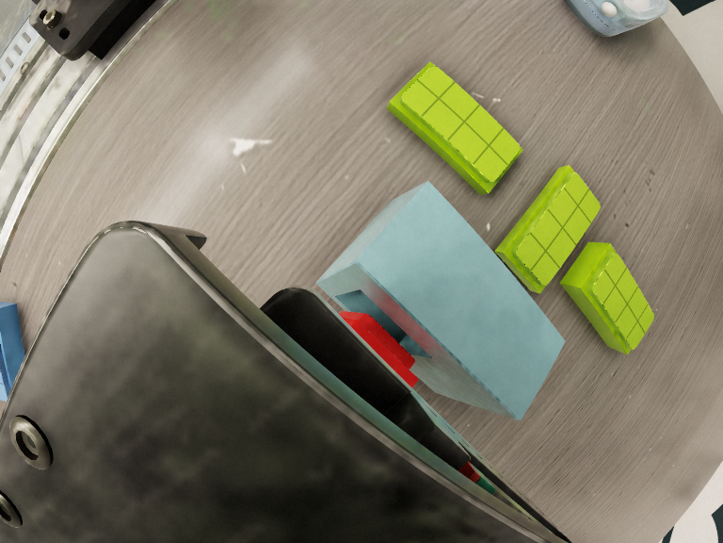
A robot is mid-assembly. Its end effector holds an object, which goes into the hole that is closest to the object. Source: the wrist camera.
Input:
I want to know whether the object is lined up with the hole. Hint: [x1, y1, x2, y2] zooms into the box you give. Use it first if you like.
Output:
[290, 230, 500, 440]
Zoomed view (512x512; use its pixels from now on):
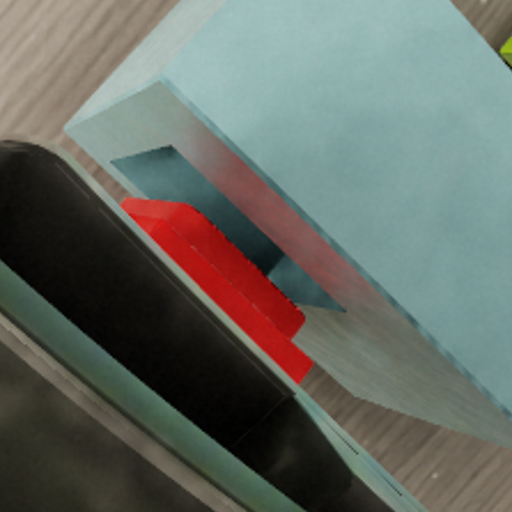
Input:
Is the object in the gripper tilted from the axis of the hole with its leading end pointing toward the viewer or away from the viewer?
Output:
Away
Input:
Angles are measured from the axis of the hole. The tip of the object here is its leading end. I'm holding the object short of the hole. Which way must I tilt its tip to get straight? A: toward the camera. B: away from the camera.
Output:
A
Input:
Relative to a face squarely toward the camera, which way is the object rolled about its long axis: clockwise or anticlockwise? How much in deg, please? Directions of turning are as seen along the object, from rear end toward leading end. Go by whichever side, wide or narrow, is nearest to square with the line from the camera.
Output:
Clockwise, 24°
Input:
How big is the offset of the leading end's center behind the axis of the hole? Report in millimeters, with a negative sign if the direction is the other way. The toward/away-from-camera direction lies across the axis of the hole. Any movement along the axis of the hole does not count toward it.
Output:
2.1
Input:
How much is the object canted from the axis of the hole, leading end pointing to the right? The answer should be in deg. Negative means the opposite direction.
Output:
-1
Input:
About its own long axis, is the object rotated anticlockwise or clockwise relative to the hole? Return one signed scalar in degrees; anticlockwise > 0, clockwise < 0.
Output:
-7
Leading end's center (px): (213, 255)
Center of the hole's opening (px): (218, 231)
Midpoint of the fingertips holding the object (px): (74, 410)
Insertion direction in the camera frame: [0.63, -0.71, 0.30]
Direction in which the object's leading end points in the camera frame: [0.62, -0.71, 0.33]
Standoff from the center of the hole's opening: 2.9 mm
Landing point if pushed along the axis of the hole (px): (225, 241)
